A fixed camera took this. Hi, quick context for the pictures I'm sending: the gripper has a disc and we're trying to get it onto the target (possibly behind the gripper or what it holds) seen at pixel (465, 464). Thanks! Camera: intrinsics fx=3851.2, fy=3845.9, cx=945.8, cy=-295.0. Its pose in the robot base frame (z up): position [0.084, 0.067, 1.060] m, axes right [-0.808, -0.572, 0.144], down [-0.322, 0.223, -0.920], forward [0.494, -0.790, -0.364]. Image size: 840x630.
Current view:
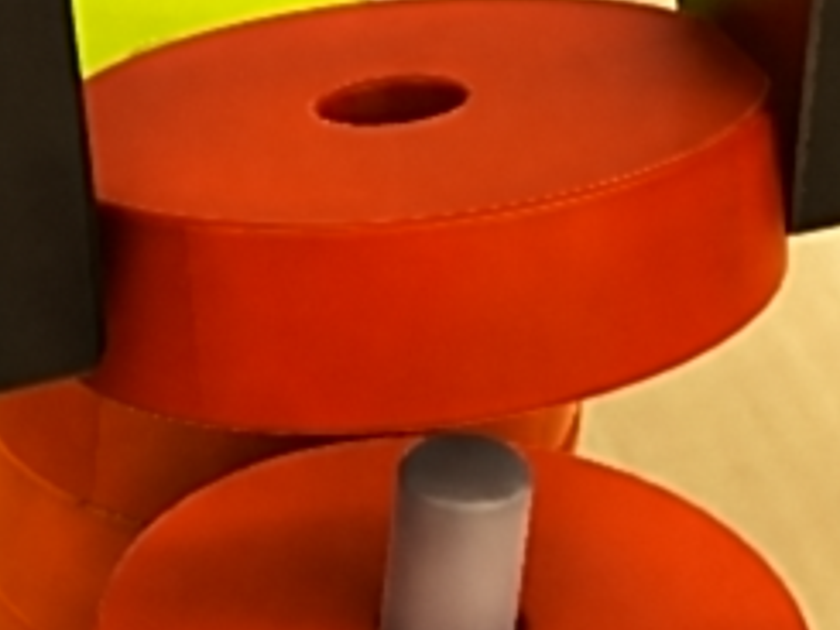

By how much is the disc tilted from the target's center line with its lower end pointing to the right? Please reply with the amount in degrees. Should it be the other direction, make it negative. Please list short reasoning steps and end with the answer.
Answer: Lower end at (421, 291)
10 mm back along its center line: (405, 101)
If it were straight, that would be at (440, 115)
The difference has a component of 36.8 px to the left
At about 20.45 px/mm, that's 36.8 / 20.45 = 1.8 mm
Its top leans asin(1.8 / 10) = 10° that way, so its lower end points to the right
So: +10
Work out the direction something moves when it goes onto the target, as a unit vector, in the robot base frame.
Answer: [0.00, 0.00, -1.00]
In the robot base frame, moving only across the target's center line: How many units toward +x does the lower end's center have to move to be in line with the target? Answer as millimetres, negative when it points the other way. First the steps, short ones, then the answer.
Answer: Move to the right ≈ 3.2 mm, along [-0.78, -0.63, 0.00]
Move away from the viewer ≈ -2.5 mm, along [0.63, -0.78, 0.00]
x: 3.2 × -0.78 + -2.5 × 0.63 = -4.1 mm
So: -4.1
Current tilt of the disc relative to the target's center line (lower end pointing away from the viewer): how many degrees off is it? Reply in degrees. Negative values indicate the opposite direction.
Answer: -10
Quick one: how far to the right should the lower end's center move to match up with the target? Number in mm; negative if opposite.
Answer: +3.2
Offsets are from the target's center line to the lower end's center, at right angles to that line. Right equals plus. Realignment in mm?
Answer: 3.2 mm
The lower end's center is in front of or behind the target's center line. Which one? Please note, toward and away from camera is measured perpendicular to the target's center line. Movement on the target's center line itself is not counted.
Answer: Behind
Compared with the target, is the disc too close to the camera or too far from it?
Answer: Too far
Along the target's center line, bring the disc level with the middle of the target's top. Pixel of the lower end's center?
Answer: (405, 431)
